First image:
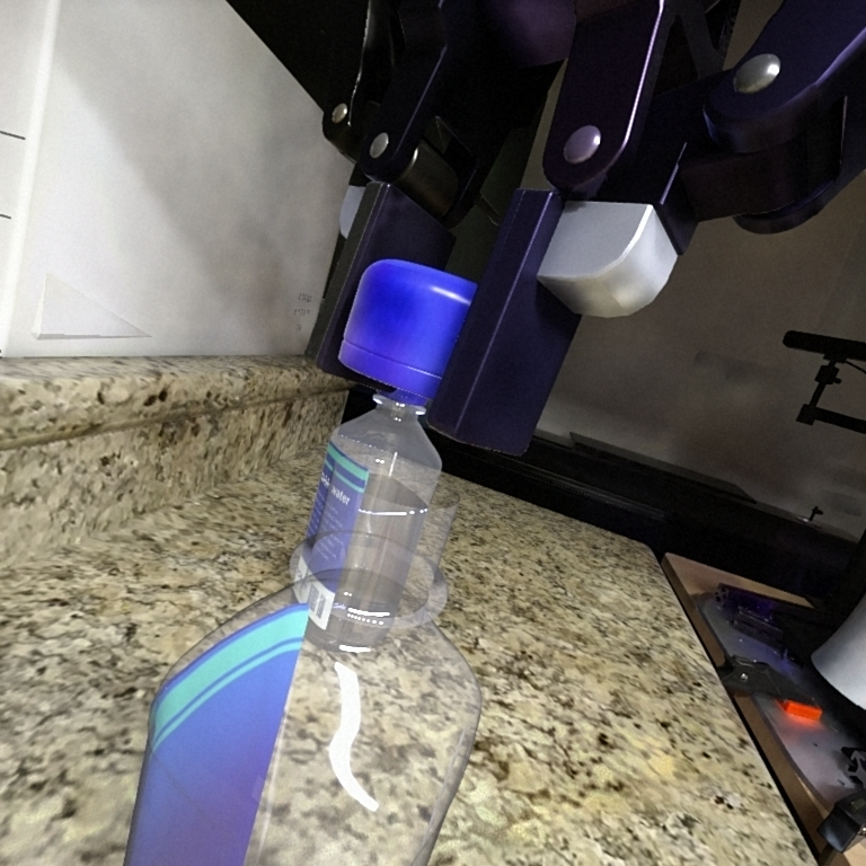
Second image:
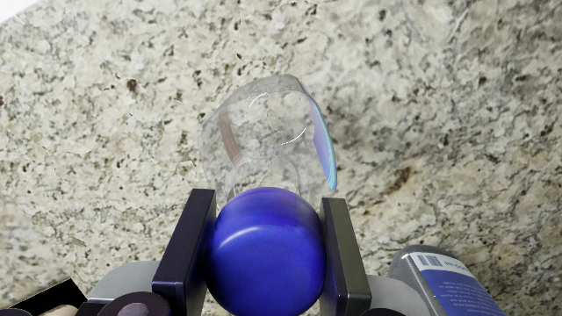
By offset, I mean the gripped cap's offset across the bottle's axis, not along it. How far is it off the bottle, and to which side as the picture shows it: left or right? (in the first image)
1.5 mm to the left
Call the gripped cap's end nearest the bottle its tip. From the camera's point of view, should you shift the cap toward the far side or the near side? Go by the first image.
The near side
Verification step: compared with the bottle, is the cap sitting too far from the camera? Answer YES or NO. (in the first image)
YES
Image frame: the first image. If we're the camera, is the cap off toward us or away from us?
away from us
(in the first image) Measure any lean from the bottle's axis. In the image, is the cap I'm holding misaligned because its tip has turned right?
No
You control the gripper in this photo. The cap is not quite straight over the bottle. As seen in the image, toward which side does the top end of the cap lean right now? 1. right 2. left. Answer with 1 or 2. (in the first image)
1
